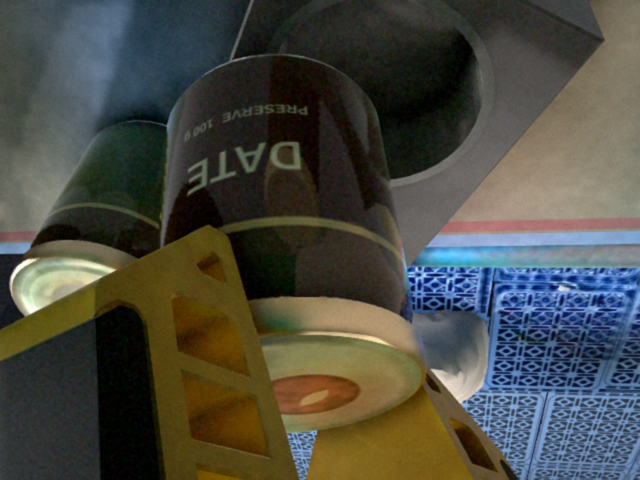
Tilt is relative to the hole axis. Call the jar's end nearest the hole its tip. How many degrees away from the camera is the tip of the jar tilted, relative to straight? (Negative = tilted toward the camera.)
-8°

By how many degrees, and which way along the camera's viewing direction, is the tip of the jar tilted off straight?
8° toward the camera

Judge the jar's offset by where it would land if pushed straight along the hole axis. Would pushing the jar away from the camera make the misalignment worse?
Yes

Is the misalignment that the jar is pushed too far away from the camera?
Yes

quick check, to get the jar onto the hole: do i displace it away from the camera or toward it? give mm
toward the camera, 5.0 mm

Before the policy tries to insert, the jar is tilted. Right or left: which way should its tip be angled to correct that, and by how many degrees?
Right, 12 degrees

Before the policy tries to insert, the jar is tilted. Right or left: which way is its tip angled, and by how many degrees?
Left, 12 degrees

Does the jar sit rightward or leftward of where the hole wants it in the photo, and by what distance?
Leftward, 21.9 mm
